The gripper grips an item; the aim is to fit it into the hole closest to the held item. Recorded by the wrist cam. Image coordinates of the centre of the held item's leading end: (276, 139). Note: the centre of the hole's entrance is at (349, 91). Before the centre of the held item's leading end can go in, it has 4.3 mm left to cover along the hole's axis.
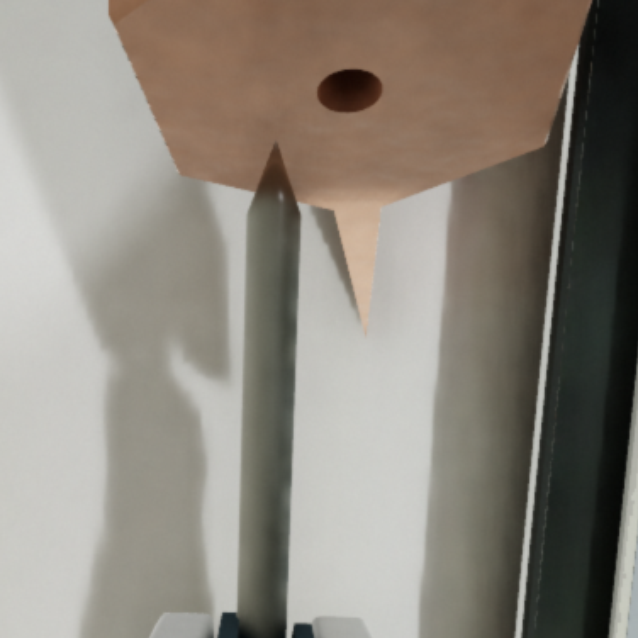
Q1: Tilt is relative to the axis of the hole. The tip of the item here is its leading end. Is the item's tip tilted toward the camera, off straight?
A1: Yes.
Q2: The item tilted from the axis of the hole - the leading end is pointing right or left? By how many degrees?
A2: 0.2° right
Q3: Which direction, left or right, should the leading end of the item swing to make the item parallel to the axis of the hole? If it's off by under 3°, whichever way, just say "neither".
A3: neither
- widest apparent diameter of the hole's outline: 66 px
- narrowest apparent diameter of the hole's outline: 43 px
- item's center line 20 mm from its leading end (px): (268, 354)
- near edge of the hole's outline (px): (352, 68)
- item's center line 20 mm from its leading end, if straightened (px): (269, 352)
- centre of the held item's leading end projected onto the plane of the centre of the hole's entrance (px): (277, 91)
